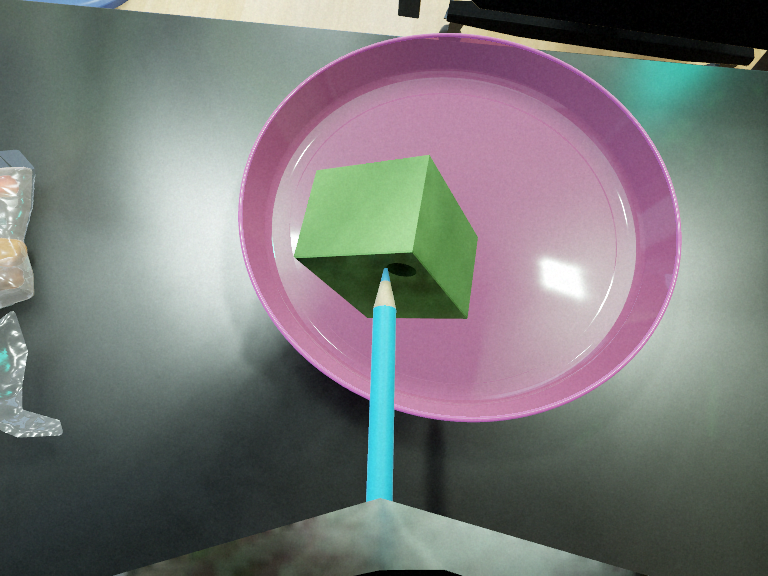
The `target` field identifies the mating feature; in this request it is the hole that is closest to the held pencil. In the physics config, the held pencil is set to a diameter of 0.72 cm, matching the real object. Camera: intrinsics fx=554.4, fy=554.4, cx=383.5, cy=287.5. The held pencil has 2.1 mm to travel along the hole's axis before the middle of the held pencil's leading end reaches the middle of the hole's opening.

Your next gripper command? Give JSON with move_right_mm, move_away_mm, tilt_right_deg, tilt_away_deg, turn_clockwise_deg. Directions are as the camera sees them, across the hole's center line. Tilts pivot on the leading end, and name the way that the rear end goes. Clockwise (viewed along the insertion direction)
{"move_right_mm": 5.1, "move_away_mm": 4.1, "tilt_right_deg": -9, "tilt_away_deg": 1, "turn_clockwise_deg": 0}
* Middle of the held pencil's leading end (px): (385, 267)
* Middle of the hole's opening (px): (401, 270)
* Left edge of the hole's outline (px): (386, 267)
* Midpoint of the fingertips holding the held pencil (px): (377, 573)
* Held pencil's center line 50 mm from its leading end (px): (381, 424)
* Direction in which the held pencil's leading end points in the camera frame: [0.03, -0.92, 0.40]
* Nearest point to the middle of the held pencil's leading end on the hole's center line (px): (400, 275)
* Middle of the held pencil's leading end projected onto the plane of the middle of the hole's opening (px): (387, 262)
